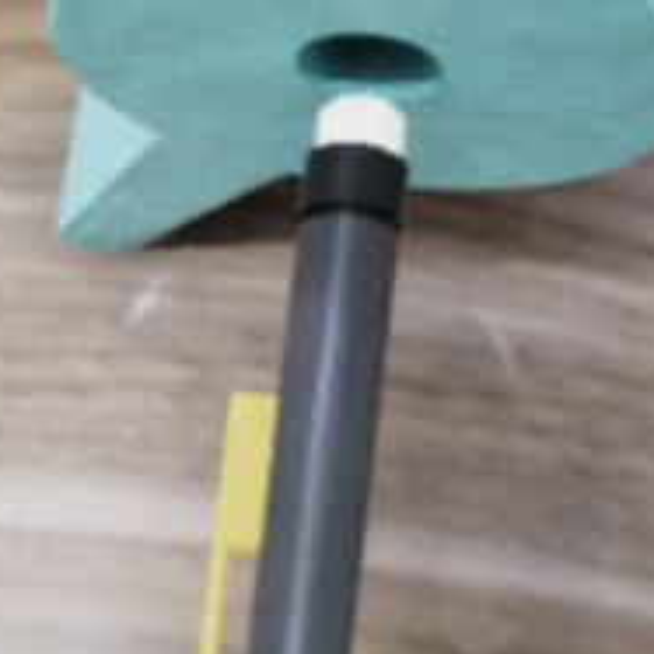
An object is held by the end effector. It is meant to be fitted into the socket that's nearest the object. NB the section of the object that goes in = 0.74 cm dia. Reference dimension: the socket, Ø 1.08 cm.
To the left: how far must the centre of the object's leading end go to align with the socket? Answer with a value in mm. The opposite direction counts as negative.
0.0

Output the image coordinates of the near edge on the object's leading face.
(366, 90)

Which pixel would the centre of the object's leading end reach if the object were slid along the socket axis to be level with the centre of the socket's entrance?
(368, 77)

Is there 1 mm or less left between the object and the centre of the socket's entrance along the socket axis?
No

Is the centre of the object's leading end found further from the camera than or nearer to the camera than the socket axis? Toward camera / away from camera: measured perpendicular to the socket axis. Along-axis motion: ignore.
Further

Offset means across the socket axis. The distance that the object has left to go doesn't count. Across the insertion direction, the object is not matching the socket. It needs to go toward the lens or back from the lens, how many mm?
Toward the lens, 1.4 mm.

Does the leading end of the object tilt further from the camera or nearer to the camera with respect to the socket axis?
Further

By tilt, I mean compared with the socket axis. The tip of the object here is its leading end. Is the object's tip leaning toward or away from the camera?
It's leaning away from the camera.

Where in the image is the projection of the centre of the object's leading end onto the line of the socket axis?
(365, 102)

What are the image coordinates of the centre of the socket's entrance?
(370, 69)

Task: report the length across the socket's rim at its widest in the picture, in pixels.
152

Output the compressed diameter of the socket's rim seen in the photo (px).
66

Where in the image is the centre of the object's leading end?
(364, 110)

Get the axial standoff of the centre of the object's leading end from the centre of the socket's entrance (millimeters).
3.0

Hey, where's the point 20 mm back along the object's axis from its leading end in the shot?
(334, 349)
